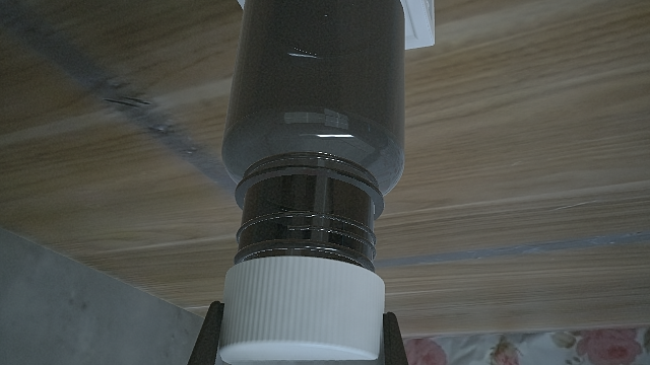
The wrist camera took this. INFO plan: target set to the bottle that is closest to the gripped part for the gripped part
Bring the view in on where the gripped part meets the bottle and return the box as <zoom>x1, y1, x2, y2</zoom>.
<zoom>210, 135, 440, 365</zoom>
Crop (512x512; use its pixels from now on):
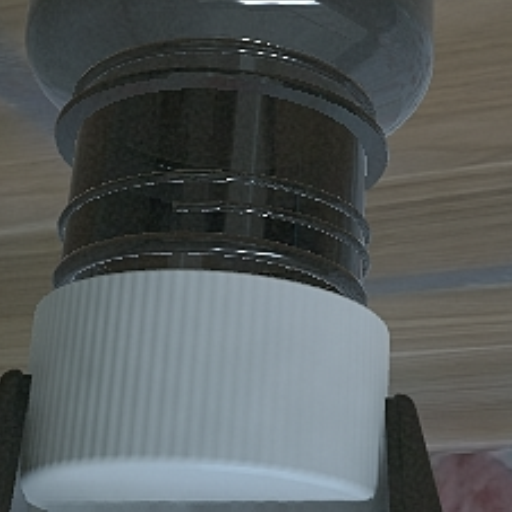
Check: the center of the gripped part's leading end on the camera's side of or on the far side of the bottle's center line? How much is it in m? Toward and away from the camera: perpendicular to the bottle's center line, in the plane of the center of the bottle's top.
Far side, 0.002 m
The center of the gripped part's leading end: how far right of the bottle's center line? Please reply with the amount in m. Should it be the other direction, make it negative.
0.001
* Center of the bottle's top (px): x=209, y=306
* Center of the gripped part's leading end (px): x=212, y=328
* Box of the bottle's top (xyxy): [51, 248, 366, 353]
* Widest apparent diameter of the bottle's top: 316 px
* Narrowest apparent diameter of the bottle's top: 102 px
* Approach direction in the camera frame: [0.06, -0.89, 0.45]
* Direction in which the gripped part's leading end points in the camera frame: [0.05, -0.89, 0.44]
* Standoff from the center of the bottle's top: 0.002 m
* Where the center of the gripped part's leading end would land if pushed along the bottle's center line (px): x=213, y=312
